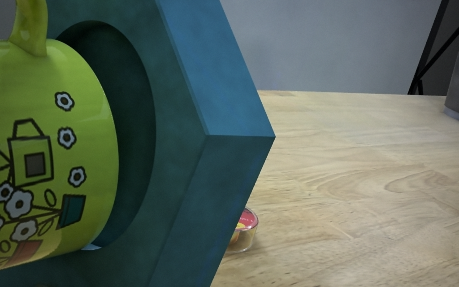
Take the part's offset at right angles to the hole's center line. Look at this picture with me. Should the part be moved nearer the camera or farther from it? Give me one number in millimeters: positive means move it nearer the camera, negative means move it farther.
+11.8 mm

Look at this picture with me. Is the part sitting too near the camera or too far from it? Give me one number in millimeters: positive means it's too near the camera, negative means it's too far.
-11.8 mm

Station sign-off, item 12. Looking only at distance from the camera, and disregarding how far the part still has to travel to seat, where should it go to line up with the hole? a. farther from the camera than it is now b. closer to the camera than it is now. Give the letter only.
b

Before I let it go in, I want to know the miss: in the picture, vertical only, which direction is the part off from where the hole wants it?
Down

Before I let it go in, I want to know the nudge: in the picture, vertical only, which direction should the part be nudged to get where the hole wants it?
Up

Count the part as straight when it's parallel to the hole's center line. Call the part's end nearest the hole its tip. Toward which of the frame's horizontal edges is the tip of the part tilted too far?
Toward the top edge

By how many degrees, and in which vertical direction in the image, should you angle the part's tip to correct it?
8° down

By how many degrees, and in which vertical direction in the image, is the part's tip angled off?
8° up
